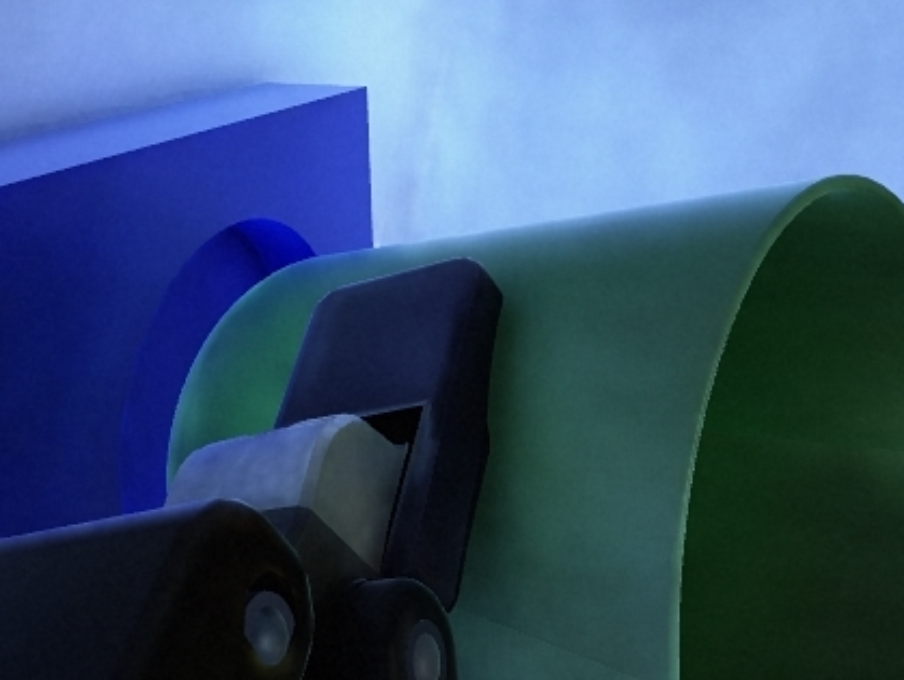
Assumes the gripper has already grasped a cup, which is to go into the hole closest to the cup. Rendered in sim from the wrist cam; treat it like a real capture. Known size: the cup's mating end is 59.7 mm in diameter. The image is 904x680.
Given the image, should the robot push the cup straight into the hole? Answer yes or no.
No. Swing the cup's tail end 19° to the far side, pivoting on its leading end. Shift the cup 4 mm toward the top of the picture and 4 mm to the far side. Then slide it straight in.

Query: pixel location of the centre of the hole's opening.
(245, 405)

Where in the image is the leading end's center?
(318, 441)

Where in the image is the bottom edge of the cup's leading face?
(279, 637)

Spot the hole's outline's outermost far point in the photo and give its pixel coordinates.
(331, 421)

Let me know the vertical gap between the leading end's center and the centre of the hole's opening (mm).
17 mm

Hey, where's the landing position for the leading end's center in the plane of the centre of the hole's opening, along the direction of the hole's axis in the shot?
(226, 424)
